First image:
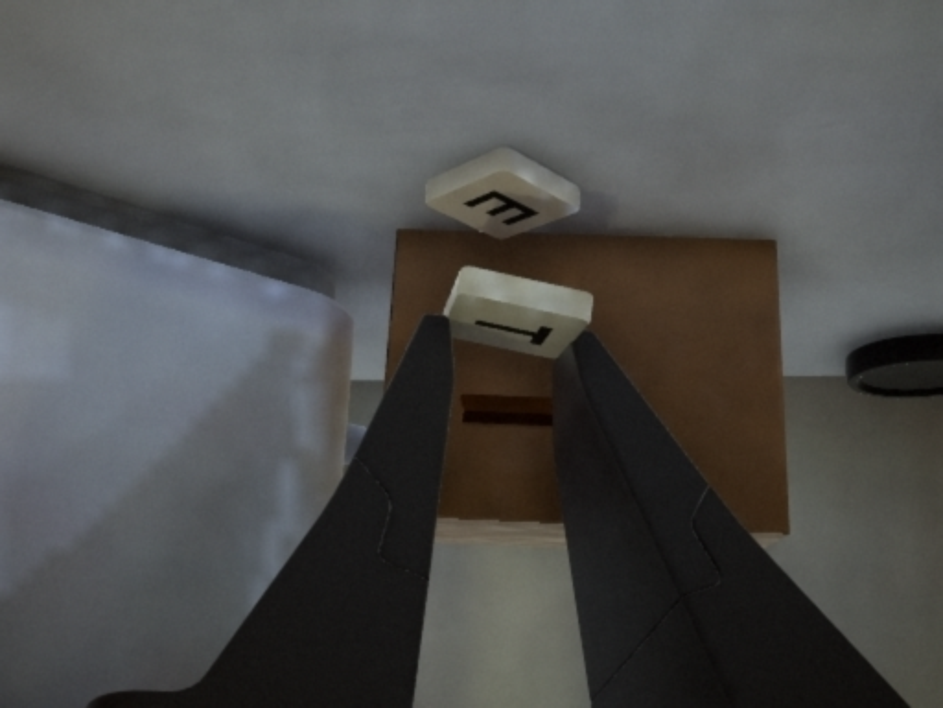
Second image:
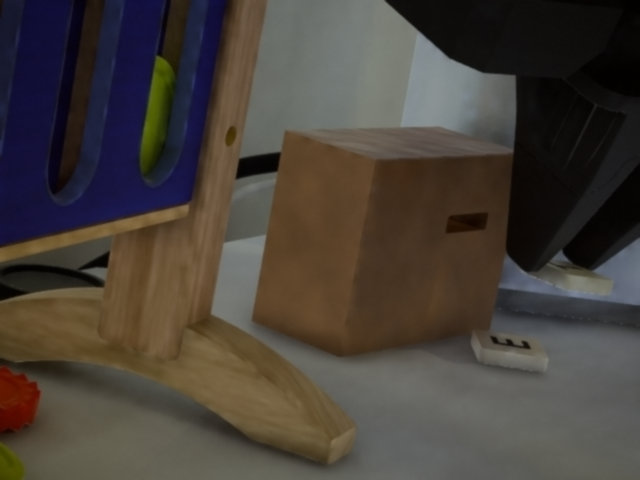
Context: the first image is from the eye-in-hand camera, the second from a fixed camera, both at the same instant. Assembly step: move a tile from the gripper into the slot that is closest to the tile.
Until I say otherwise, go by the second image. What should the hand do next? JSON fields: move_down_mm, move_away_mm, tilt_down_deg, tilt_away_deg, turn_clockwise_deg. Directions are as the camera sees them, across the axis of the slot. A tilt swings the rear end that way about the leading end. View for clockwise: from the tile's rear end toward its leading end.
{"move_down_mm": -4.6, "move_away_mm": -3.5, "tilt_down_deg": -2, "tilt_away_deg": 12, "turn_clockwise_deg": -6}
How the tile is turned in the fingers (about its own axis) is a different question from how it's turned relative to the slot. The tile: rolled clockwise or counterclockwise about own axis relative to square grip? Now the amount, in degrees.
7° clockwise
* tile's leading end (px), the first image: (501, 335)
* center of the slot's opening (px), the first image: (514, 410)
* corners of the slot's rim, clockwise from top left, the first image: (459, 393), (571, 398), (570, 426), (457, 422)
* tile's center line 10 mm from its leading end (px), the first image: (514, 314)
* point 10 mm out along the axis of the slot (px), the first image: (514, 394)
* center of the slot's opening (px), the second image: (467, 222)
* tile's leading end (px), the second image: (540, 265)
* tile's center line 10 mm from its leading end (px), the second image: (566, 275)
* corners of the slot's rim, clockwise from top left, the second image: (448, 215), (488, 212), (485, 229), (445, 233)
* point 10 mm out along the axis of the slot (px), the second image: (496, 232)
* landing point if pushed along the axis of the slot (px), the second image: (468, 240)
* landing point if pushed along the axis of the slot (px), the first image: (503, 381)
